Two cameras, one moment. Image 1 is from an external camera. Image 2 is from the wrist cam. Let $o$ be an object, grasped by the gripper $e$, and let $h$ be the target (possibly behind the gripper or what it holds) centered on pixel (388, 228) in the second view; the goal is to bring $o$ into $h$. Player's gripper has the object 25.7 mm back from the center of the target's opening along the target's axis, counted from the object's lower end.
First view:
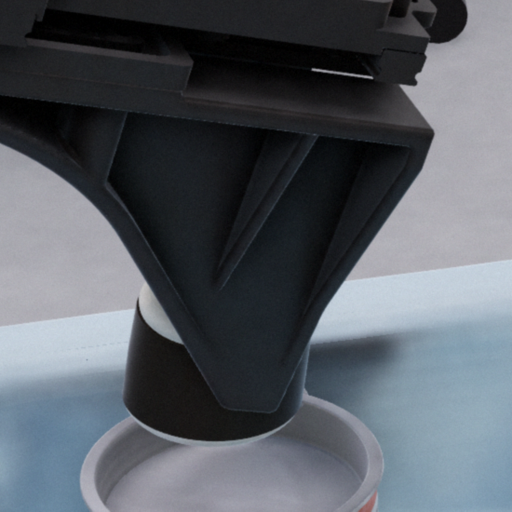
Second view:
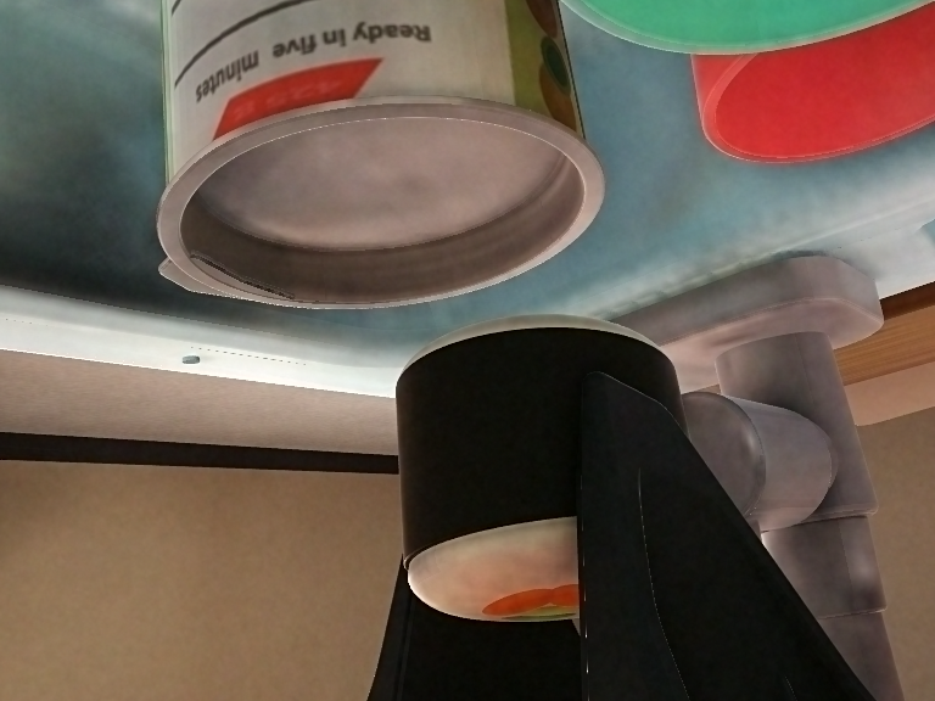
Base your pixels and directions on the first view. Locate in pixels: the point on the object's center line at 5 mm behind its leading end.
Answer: [211, 394]

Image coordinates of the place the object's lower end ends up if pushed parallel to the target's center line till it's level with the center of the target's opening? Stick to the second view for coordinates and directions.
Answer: [506, 187]

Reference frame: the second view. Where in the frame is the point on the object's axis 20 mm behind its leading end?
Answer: [554, 500]

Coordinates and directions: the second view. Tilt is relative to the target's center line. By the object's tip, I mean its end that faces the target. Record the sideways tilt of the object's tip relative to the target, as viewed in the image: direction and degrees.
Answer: Right, 2°

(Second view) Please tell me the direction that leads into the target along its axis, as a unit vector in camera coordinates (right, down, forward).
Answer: [-0.14, -0.95, 0.29]

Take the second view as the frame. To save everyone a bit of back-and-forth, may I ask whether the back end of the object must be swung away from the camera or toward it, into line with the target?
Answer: Away

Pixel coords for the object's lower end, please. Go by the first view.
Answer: [209, 413]

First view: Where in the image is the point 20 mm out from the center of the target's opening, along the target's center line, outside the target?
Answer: [224, 388]

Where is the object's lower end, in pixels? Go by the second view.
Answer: [534, 357]

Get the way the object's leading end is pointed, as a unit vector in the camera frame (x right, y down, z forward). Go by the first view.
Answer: [-0.11, 0.85, 0.52]

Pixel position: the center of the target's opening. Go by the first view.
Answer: [231, 466]

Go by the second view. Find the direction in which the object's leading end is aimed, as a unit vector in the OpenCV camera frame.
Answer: [-0.09, -0.88, 0.46]

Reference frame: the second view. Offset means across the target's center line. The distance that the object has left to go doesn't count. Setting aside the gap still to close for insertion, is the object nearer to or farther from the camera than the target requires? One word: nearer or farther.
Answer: nearer

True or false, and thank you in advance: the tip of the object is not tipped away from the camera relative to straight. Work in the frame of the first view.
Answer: False

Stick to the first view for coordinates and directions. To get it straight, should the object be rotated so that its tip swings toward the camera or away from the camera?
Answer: Toward the camera
